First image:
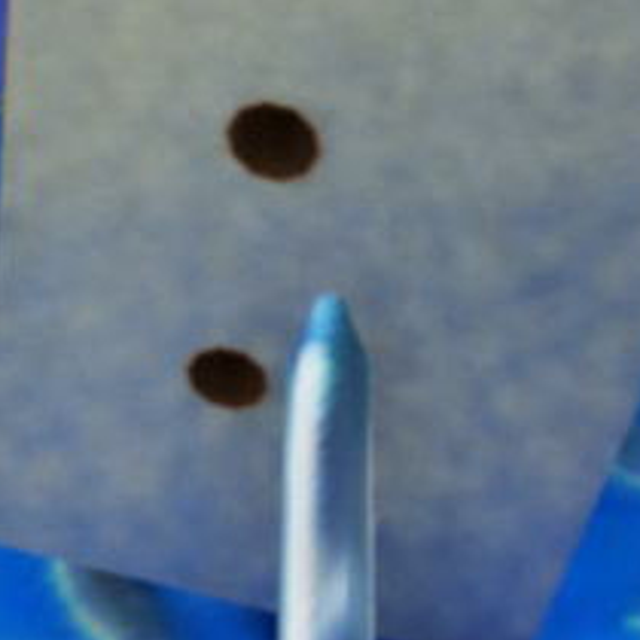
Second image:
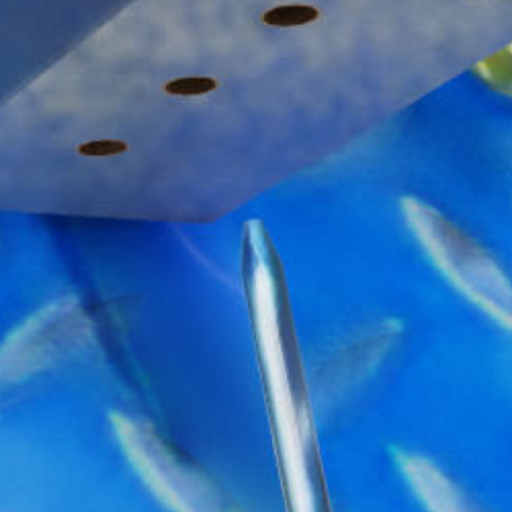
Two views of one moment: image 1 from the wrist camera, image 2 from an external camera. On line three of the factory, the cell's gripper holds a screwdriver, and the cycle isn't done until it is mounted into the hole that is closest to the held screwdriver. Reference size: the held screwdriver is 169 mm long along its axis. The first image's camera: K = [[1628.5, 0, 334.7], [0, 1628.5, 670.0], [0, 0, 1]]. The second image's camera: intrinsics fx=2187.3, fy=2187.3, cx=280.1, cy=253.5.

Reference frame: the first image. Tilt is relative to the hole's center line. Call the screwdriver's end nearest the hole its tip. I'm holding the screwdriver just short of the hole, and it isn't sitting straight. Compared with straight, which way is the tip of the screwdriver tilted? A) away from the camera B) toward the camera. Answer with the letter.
B

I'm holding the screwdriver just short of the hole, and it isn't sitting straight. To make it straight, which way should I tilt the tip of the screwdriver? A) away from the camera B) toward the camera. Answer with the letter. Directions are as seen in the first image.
A

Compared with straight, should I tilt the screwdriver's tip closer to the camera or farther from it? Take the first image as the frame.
Farther from the camera.

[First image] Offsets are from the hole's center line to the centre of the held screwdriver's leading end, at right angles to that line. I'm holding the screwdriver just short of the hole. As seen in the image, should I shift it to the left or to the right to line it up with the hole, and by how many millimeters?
To the left, 7 mm

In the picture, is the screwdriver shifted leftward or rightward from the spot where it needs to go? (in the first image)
It's shifted rightward.

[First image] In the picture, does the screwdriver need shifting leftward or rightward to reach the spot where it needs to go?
It needs shifting leftward.

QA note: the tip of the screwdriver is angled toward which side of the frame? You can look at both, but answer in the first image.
Left
